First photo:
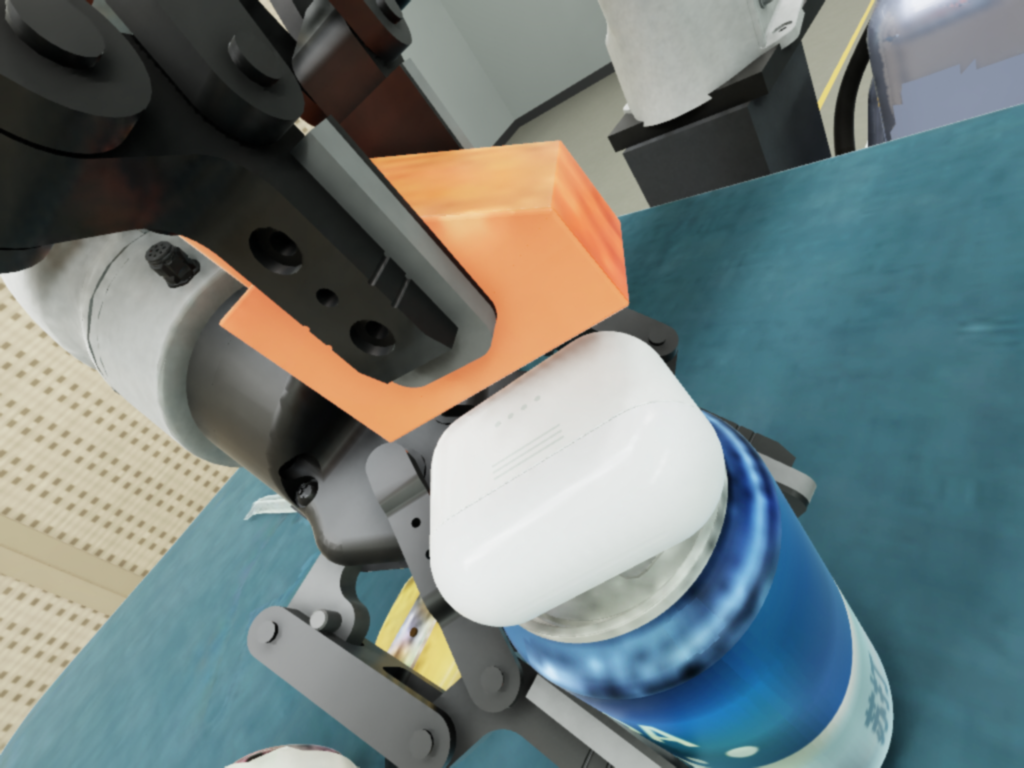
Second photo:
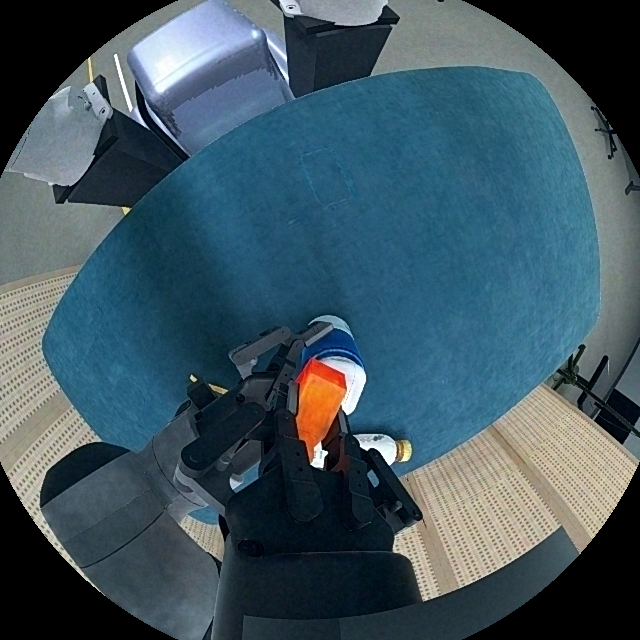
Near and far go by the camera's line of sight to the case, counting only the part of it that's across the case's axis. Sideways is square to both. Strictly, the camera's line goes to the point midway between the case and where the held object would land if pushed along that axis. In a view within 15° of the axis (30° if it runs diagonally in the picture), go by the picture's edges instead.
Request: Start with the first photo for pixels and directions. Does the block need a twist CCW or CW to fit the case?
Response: It needs a 16.9° twist CCW.
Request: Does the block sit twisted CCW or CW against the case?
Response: It sits twisted 16.9° CW.
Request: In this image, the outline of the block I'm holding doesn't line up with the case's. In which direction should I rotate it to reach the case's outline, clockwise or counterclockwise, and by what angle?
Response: Counterclockwise, 16.9°.
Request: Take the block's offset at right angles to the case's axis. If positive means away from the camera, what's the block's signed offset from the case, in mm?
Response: +24.0 mm
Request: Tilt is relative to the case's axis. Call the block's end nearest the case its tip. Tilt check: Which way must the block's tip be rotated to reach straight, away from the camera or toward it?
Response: The tip must be rotated 3.4° away from the camera.
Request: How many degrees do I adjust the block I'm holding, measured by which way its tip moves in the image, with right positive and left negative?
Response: -4.8°
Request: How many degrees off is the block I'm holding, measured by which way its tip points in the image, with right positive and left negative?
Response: 4.8°
